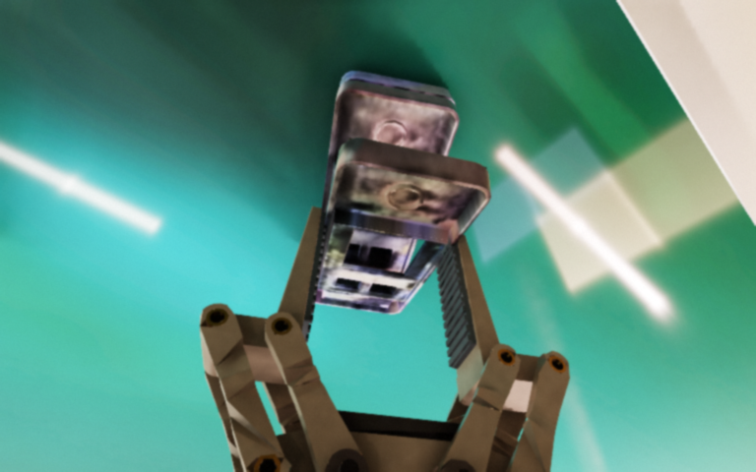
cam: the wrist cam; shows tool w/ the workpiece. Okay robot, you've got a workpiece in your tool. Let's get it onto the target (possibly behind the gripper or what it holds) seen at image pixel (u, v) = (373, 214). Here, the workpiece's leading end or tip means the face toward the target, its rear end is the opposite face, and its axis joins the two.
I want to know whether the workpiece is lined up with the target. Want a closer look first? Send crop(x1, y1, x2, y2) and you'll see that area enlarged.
crop(150, 0, 610, 460)
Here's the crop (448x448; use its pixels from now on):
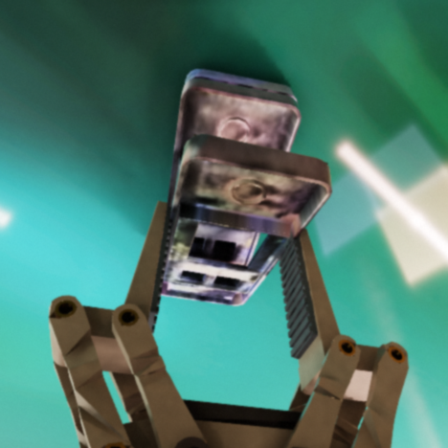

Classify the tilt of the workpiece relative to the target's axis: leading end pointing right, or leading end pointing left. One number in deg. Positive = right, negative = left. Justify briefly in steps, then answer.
Leading end at [223, 233]
10 mm back along its center line: [222, 250]
If it were straight, that would be at [223, 247]
The difference has a component of 1.3 px left
At about 2.07 px/mm, that's 1.3 / 2.07 = 0.6 mm
Its rear end leans asin(0.6 / 10) = 3° that way, so its leading end points right
=> 3

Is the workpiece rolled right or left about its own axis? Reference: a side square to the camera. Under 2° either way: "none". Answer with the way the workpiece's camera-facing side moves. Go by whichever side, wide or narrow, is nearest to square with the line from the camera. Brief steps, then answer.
Across its leading end, its midline runs from [168, 223] to [276, 242]
Square to the camera, that would run from [168, 229] to [278, 237]
So it's rolled about 11° right
=> right

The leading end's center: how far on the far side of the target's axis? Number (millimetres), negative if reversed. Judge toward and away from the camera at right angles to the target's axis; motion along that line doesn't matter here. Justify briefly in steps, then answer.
Leading end at [223, 233], target at [218, 208]
Gap along the axis ≈ 24.1 mm
Pushed straight on, it lands at [223, 203]
Its miss has a component of 5.5 px toward the camera
Scale that way ≈ 1.43 px/mm
Offset = 5.5 / 1.43 = 3.8 mm
=> -3.8

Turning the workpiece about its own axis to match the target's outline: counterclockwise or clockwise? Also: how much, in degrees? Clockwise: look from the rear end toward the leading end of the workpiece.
counterclockwise, 2°

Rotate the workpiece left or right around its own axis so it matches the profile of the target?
left

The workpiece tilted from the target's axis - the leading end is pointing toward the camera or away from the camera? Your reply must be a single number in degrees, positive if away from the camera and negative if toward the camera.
-16

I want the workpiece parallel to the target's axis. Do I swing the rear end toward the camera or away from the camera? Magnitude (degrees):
toward, 16°

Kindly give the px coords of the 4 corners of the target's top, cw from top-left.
[182, 83], [306, 107], [241, 289], [156, 278]

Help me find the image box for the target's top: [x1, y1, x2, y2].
[156, 83, 306, 289]

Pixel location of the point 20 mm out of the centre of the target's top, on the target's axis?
[217, 233]

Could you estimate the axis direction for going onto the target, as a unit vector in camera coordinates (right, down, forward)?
[0.00, -0.67, 0.74]

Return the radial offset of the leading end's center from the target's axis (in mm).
4.8 mm
